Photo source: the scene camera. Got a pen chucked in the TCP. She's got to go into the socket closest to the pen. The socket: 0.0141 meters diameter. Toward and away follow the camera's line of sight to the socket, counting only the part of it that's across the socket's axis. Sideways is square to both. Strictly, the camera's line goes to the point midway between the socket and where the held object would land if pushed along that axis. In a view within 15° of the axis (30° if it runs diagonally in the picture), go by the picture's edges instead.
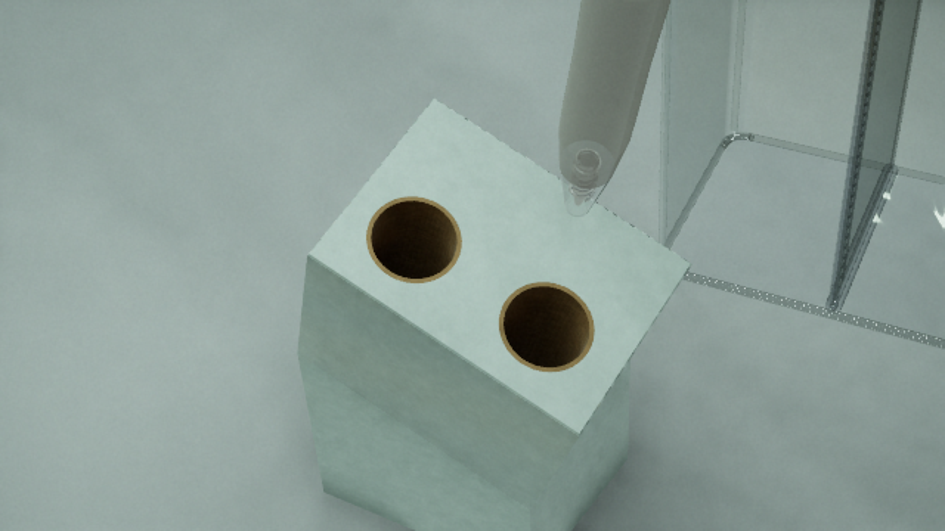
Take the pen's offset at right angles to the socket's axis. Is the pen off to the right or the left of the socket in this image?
The left
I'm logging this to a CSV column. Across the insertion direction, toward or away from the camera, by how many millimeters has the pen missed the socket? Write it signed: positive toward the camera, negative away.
-6.0
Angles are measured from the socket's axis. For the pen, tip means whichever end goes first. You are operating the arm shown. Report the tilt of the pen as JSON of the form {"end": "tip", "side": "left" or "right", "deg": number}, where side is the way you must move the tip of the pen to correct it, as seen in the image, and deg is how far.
{"end": "tip", "side": "left", "deg": 5.8}
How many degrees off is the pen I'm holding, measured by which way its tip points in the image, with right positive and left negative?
5.8°
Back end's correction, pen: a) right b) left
a
